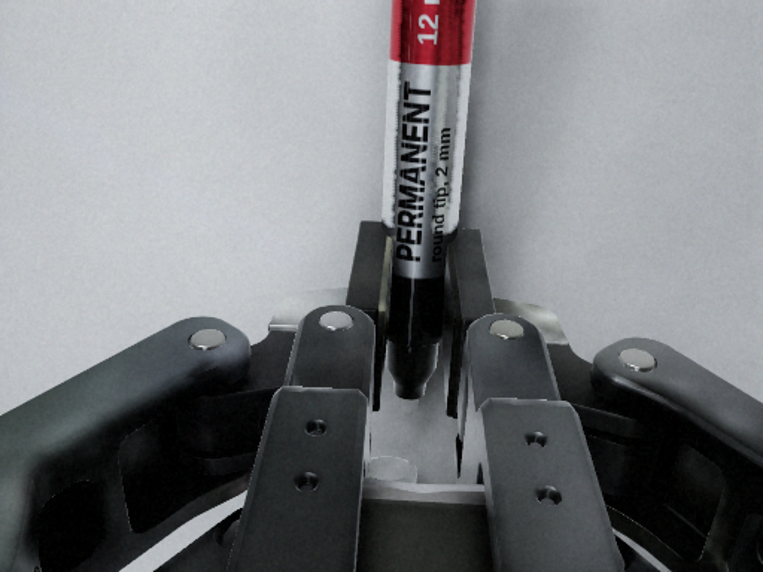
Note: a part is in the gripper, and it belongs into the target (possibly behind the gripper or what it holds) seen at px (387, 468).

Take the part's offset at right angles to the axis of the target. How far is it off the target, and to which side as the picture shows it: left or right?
4.2 mm to the right

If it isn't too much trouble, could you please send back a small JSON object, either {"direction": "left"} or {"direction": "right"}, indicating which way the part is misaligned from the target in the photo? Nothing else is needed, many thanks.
{"direction": "right"}

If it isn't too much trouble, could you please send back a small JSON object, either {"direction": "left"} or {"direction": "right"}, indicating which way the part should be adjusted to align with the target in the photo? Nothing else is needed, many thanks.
{"direction": "left"}

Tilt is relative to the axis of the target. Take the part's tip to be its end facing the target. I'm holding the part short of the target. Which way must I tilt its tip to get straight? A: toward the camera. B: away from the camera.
A

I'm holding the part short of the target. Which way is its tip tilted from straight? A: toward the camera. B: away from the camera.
B
